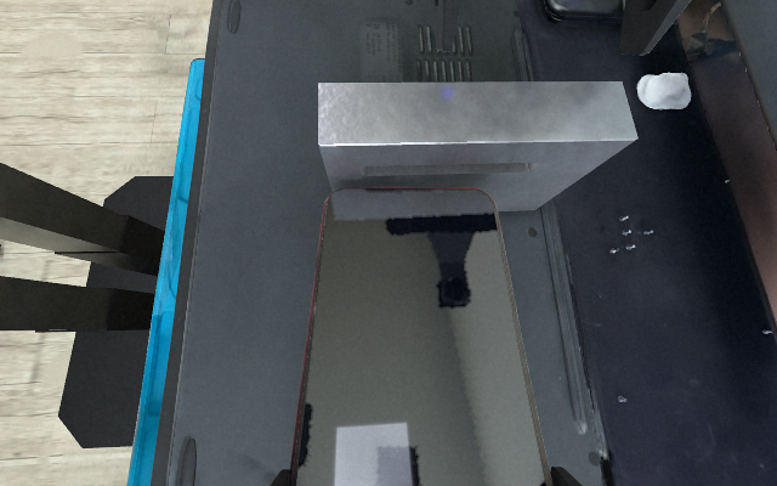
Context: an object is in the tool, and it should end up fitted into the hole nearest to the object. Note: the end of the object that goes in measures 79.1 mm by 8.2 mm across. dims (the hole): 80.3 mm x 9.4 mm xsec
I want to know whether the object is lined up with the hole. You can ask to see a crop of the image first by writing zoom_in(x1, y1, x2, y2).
zoom_in(200, 46, 640, 486)
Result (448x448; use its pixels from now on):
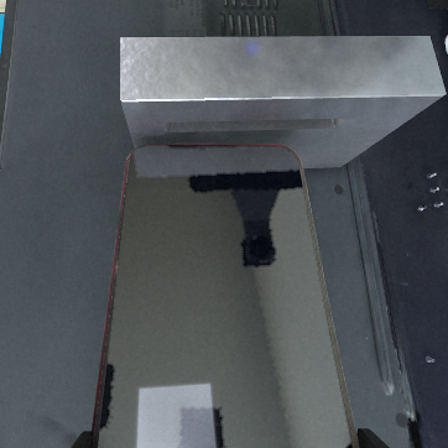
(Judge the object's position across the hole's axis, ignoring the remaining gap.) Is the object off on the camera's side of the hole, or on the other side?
the other side
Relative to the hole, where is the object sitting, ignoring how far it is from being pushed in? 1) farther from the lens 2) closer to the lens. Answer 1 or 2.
1
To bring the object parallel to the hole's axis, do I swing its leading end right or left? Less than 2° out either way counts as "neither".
neither
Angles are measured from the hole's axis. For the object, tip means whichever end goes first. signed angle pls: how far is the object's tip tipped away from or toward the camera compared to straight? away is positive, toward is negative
+14°
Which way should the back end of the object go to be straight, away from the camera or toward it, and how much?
Away from the camera, 14 degrees.
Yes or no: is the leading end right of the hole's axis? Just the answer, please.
no
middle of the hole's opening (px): (254, 125)
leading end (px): (212, 146)
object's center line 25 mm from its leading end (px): (216, 193)
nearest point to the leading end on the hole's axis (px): (255, 137)
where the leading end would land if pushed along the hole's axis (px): (212, 134)
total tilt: 14°
